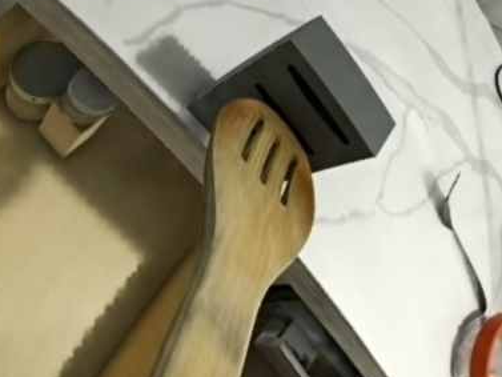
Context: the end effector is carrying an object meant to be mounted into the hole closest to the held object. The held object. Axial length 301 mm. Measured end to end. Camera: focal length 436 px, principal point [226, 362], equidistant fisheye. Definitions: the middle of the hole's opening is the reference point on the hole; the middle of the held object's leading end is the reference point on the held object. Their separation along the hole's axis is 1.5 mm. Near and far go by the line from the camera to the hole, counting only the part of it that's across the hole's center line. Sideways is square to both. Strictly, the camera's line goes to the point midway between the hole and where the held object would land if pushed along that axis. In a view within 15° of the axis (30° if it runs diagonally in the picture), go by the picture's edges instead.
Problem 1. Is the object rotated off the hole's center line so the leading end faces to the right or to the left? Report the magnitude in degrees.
left, 8°
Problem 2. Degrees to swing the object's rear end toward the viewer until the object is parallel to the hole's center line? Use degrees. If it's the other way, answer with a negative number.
-23
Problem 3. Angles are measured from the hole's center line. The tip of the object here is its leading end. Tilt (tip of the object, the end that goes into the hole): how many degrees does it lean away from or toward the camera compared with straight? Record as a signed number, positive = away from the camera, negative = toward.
23°
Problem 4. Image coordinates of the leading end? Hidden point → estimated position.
[284, 124]
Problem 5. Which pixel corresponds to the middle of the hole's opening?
[284, 120]
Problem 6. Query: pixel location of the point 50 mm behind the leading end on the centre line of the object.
[266, 172]
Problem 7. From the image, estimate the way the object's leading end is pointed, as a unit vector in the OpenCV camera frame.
[0.24, -0.80, 0.54]
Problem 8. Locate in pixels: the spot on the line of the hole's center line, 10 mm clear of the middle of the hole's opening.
[274, 131]
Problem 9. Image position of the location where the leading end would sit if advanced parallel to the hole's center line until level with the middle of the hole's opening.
[286, 122]
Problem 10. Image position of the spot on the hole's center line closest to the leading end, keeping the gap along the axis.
[282, 122]
